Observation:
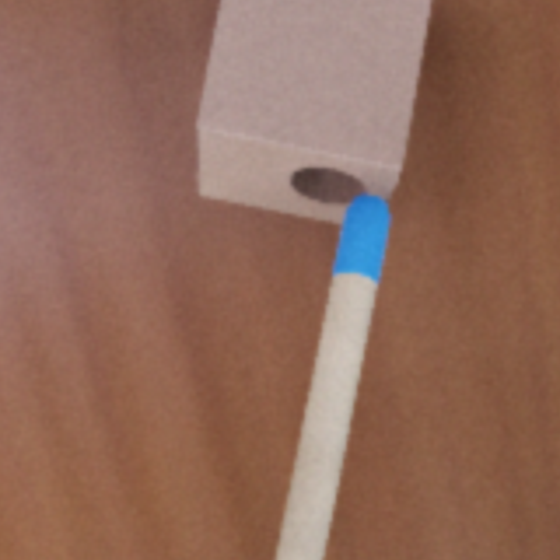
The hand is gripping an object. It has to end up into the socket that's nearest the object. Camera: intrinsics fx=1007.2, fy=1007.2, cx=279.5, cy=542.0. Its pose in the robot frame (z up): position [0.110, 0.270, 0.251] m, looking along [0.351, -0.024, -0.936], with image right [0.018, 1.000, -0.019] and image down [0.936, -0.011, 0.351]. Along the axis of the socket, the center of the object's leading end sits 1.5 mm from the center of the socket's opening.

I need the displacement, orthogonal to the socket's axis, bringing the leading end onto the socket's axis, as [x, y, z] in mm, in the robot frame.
[-1.5, -7.5, -0.1]

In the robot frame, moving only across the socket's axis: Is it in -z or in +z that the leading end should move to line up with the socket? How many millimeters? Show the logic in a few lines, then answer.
Move right ≈ -7.7 mm, along [0.18, 0.98, 0.05]
Move away from the camera ≈ -0.3 mm, along [0.44, -0.04, -0.90]
z: -7.7 × 0.05 + -0.3 × -0.9 = -0.1 mm
Answer: -z, 0.1 mm

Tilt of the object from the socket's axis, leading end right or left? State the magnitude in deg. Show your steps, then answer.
Leading end at x=370, y=202
50 mm back along its center line: x=314, y=482
If it were straight, that would be at x=320, y=484
The difference has a component of 6.2 px left
At about 5.97 px/mm, that's 6.2 / 5.97 = 1.0 mm
Its tail end leans asin(1.0 / 50) = 1° that way, so its leading end points right
Answer: right, 1 deg

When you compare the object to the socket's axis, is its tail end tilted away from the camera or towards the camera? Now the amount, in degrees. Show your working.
If it were straight, the object would be seen about 65° from end-on
It's seen about 64° from end-on
Its tail end leans 65 - 64 = 1° towards the camera, so its leading end points away from the camera
Answer: towards, 1 deg

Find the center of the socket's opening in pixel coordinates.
x=328, y=186

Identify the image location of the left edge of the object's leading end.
x=350, y=199

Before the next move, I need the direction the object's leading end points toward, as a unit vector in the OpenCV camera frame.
[0.20, -0.97, 0.12]

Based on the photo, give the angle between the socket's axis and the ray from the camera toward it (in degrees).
65 deg

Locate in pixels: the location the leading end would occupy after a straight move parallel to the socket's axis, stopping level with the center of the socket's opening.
x=371, y=195
